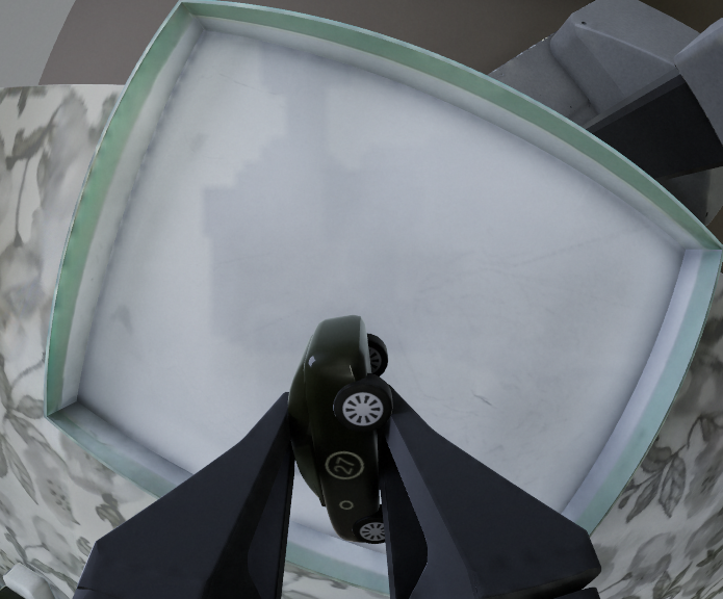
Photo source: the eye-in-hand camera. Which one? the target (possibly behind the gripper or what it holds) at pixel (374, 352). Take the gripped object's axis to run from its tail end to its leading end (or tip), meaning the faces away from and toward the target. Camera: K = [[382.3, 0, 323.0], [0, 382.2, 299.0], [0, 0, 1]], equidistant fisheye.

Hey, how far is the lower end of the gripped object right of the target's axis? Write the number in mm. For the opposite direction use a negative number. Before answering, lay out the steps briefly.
Leading end at (362, 413), target at (374, 352)
Gap along the axis ≈ 24.3 mm
Pushed straight in, it lands at (363, 389)
Its miss has a component of 10.8 px left
Scale that way ≈ 2.63 px/mm
Offset = 10.8 / 2.63 = 4.1 mm
Answer: -4.1
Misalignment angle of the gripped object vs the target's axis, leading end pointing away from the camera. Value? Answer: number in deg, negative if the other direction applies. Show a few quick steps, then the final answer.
If it were straight, the gripped object would be seen about 23° from end-on
It's seen about 34° from end-on
Its tail end leans 34 - 23 = 11° away from the camera, so its leading end points toward the camera
Answer: -11
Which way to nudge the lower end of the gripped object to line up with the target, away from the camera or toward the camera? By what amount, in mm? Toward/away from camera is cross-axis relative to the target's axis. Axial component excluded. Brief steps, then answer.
Leading end at (362, 413), target at (374, 352)
Gap along the axis ≈ 24.3 mm
Pushed straight in, it lands at (363, 389)
Its miss has a component of 37.0 px away from the camera
Scale that way ≈ 2.51 px/mm
Offset = 37.0 / 2.51 = 14.7 mm
Answer: 14.7 mm toward
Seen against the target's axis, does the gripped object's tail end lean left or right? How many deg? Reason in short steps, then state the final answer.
Leading end at (362, 413)
30 mm back along its center line: (359, 476)
If it were straight, that would be at (358, 459)
The difference has a component of 0.5 px right
At about 3.92 px/mm, that's 0.5 / 3.92 = 0.1 mm
Its tail end leans asin(0.1 / 30) = 0° that way
Answer: 0°
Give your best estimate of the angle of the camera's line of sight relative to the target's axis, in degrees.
14
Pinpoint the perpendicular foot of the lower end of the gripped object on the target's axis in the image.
(375, 370)
